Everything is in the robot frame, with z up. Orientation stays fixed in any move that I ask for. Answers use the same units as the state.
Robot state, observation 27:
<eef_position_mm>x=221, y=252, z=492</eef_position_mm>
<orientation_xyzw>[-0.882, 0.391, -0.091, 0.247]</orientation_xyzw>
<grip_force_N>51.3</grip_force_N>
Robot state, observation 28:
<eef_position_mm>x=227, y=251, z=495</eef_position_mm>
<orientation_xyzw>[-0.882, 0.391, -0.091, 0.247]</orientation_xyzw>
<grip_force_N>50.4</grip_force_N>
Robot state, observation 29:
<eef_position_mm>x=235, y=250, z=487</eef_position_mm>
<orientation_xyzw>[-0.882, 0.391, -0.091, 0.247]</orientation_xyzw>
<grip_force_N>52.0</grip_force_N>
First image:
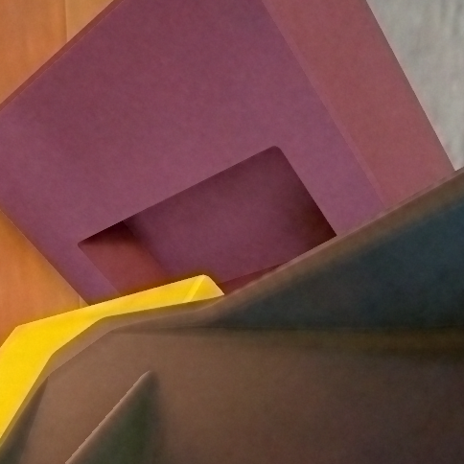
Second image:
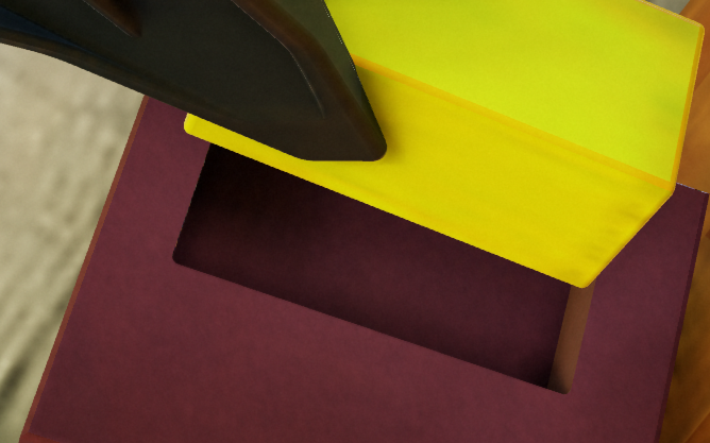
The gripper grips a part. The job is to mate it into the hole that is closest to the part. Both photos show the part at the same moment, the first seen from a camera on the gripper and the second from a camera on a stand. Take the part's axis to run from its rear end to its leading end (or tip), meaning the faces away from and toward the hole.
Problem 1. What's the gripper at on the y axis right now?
250
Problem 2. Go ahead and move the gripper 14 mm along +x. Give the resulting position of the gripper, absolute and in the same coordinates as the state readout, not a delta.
x=249, y=250, z=487
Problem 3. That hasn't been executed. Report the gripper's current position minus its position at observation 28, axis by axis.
x=8, y=-1, z=-8
